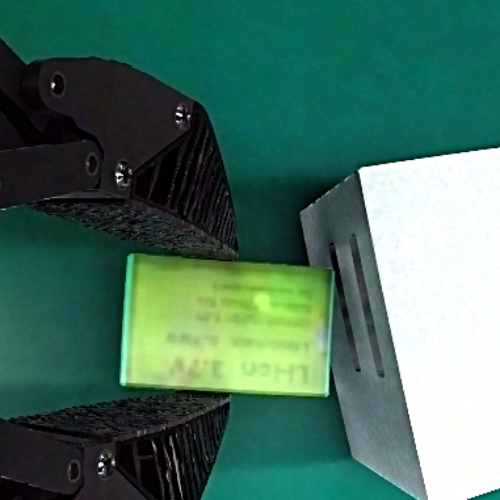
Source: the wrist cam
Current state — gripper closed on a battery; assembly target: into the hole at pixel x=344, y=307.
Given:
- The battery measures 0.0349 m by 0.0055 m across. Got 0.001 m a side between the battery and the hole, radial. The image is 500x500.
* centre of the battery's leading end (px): (330, 333)
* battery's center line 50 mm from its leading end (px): (145, 321)
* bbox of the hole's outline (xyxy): [328, 241, 361, 372]
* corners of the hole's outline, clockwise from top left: (328, 244), (333, 241), (361, 372), (354, 370)
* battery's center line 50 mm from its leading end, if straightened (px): (149, 374)
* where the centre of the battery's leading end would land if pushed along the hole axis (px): (354, 327)
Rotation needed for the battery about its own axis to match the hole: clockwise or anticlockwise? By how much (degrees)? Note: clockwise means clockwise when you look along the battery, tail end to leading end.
clockwise, 2°
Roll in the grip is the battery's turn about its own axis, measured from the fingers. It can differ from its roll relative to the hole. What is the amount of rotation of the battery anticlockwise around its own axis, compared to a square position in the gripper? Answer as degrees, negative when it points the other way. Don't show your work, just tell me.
+1
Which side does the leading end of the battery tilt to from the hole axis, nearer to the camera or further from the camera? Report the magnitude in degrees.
nearer, 5°
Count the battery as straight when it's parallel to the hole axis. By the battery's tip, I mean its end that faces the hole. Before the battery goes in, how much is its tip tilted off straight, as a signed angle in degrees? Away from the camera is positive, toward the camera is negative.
-5°
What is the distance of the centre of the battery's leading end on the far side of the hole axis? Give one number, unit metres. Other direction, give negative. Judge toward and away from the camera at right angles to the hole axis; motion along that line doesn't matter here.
-0.0067
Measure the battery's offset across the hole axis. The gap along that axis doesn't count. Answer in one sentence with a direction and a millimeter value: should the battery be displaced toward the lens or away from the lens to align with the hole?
It should be displaced 6.7 mm away from the lens.
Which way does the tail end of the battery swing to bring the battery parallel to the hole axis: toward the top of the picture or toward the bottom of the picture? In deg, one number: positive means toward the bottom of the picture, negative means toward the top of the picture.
+16
